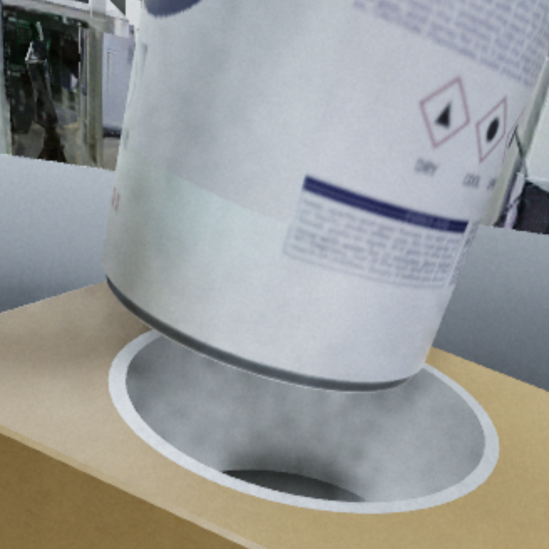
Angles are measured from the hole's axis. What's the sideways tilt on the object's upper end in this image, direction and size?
Right, 6.4°

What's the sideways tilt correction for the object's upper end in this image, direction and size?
Left, 6.4°

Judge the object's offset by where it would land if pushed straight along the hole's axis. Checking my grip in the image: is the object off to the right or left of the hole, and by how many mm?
Left, 10.4 mm

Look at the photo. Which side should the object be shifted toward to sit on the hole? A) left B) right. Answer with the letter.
B

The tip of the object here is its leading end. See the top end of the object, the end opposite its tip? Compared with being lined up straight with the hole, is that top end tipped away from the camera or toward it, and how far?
Away from the camera, 3.4 degrees.

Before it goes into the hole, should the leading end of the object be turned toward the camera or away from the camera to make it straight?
away

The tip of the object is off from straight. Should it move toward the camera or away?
away

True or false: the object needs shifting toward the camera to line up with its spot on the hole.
True

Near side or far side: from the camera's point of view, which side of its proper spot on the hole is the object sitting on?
Far side

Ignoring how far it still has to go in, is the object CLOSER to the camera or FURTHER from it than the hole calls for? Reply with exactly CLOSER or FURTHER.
FURTHER
